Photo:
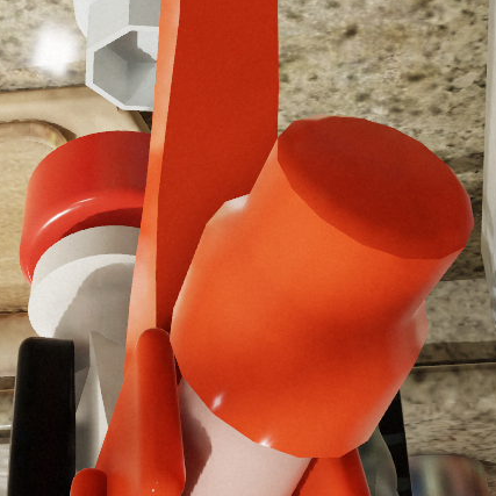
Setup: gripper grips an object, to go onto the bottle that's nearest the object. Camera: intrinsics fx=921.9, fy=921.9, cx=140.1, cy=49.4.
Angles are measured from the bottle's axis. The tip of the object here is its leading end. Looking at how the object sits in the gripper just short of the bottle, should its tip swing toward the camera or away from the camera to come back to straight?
Its tip should swing 14° toward the camera.
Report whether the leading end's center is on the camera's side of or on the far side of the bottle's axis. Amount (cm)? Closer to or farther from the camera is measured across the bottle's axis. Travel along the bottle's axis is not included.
0.31 cm to the far side
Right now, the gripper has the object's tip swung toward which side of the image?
Left
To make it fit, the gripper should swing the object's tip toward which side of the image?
Right
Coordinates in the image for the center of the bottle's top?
(153, 71)
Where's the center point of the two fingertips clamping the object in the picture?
(117, 375)
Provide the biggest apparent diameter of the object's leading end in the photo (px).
188
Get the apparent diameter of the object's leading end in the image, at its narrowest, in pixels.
134
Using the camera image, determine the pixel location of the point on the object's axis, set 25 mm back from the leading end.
(120, 319)
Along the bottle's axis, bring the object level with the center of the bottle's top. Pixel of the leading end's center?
(125, 80)
